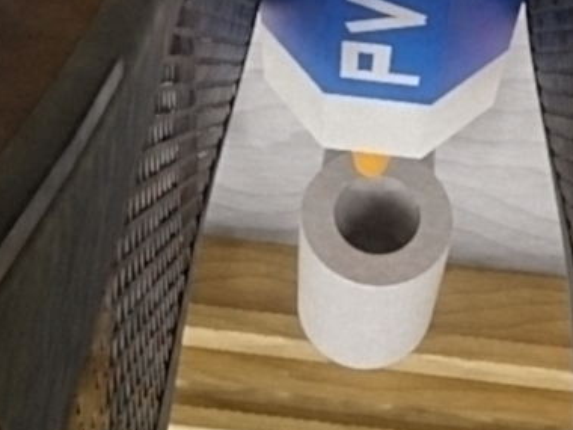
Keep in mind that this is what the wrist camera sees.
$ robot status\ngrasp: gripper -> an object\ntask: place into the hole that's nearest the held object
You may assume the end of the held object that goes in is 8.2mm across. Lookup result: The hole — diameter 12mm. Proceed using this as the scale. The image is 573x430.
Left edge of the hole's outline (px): x=333, y=208
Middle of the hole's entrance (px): x=377, y=214
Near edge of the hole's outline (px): x=372, y=254
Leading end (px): x=370, y=162
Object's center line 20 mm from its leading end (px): x=379, y=84
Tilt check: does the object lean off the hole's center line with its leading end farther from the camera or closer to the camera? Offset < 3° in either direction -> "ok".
Farther
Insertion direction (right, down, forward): [-0.06, 0.65, 0.76]
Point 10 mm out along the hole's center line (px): x=382, y=177
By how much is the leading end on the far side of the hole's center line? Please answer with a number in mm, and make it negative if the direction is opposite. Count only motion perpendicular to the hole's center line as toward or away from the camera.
+1
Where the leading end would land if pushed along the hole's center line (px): x=365, y=205
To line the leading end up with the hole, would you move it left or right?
Right
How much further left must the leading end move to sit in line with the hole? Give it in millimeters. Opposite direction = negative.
-2
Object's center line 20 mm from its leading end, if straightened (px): x=381, y=72
